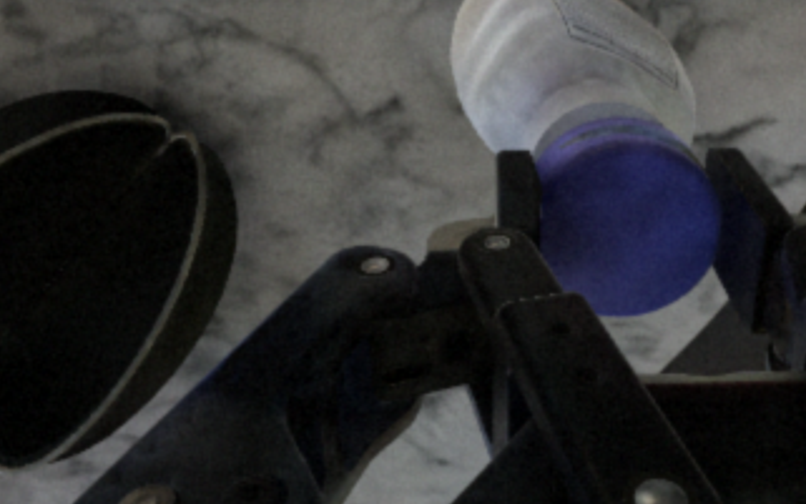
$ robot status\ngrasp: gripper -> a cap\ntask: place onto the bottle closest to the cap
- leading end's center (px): (615, 202)
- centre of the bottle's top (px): (604, 171)
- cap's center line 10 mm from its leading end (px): (623, 226)
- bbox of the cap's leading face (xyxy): [522, 115, 706, 282]
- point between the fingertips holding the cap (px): (614, 188)
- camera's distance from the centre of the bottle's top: 19.1 cm
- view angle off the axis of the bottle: 28 degrees
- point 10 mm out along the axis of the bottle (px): (611, 191)
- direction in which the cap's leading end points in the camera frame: [-0.06, -0.41, 0.91]
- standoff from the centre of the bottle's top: 0.0180 m
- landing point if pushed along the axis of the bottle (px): (602, 166)
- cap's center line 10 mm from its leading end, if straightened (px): (623, 226)
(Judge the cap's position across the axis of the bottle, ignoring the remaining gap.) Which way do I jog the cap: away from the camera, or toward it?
away
